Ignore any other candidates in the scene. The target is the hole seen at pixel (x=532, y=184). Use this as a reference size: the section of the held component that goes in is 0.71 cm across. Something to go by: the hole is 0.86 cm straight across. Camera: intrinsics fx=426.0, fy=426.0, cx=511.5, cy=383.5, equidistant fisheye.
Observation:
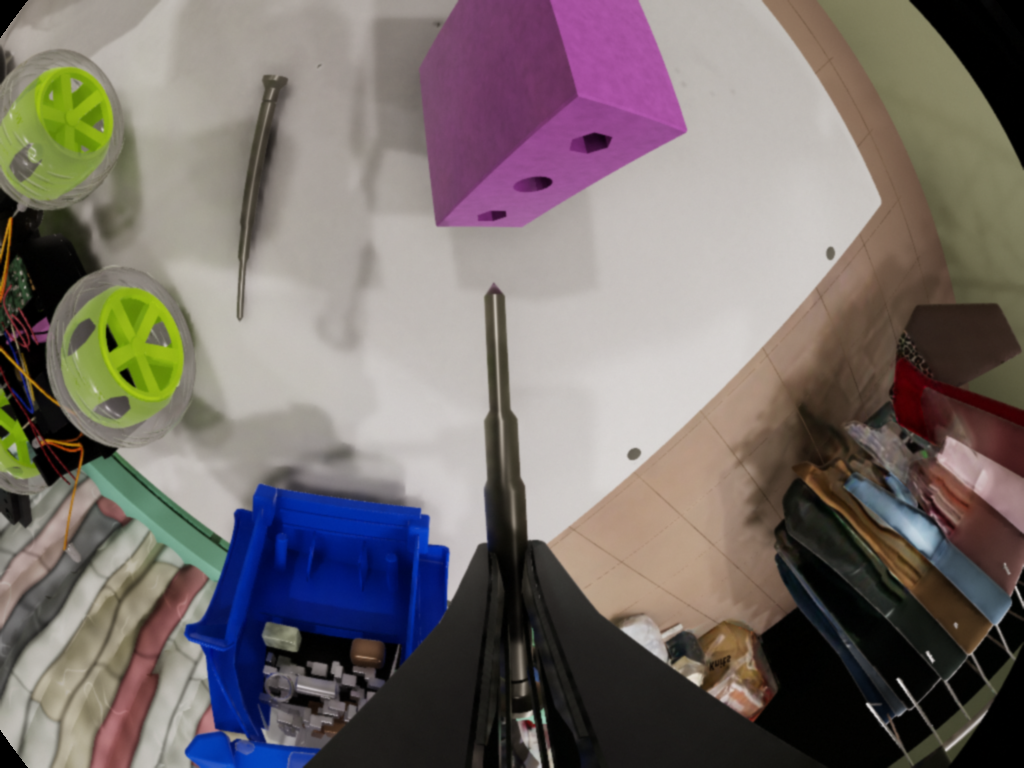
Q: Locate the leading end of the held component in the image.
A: (493, 282)
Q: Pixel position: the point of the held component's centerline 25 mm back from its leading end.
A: (499, 398)
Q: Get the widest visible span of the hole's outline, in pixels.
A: 39
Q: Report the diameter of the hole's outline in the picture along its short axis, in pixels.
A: 15
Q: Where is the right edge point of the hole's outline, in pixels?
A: (552, 182)
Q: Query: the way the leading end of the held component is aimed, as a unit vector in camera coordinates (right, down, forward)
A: [-0.05, -1.00, -0.01]
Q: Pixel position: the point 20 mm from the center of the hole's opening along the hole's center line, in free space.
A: (547, 271)
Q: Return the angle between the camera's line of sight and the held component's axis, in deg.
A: 77
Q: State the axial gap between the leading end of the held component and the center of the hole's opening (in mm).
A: 20.2
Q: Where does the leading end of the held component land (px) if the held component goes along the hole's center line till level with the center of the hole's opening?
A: (480, 196)
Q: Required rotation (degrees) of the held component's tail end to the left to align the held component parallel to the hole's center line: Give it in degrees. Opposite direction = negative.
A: -5
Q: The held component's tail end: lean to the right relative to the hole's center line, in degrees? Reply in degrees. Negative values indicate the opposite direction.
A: -5
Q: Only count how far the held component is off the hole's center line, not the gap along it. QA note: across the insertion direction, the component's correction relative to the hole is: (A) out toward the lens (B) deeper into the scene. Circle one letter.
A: A
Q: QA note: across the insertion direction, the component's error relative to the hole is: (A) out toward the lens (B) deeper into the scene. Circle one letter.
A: B
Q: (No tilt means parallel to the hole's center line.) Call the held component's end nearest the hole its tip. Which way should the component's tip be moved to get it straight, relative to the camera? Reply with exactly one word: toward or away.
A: toward
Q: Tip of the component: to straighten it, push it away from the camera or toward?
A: Toward
